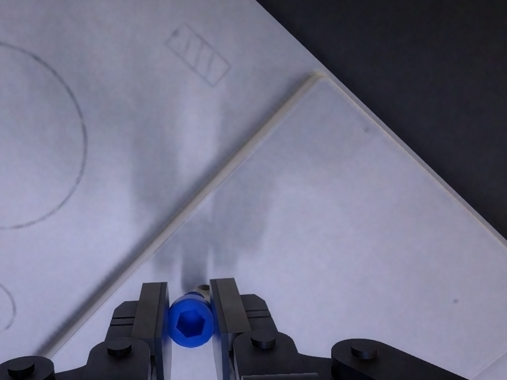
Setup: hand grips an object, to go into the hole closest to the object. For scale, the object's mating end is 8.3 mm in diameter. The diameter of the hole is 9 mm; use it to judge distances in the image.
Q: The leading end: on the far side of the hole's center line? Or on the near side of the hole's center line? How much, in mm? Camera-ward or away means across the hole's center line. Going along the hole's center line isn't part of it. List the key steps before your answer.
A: Leading end at (193, 304), hole at (205, 297)
Gap along the axis ≈ 5.6 mm
Pushed straight in, it lands at (193, 296)
Its miss has a component of 0.8 px to the near side
Scale that way ≈ 2.81 px/mm
Offset = 0.8 / 2.81 = 0.3 mm
=> 0.3 mm to the near side

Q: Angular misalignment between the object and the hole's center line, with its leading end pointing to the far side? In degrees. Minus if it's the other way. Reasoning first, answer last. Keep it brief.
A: If it were straight, the object would be seen about 28° from end-on
It's seen about 10° from end-on
Its back end leans 28 - 10 = 18° to the near side, so its leading end points to the far side
=> +18
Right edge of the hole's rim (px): (219, 298)
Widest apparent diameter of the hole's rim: 28 px
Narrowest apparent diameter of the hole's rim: 25 px
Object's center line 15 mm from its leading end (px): (191, 314)
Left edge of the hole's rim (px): (191, 296)
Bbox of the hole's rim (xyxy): [191, 285, 219, 310]
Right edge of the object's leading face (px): (206, 305)
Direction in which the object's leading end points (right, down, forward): [0.05, 0.03, 1.00]
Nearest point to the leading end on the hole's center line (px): (204, 306)
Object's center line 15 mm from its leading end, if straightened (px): (191, 330)
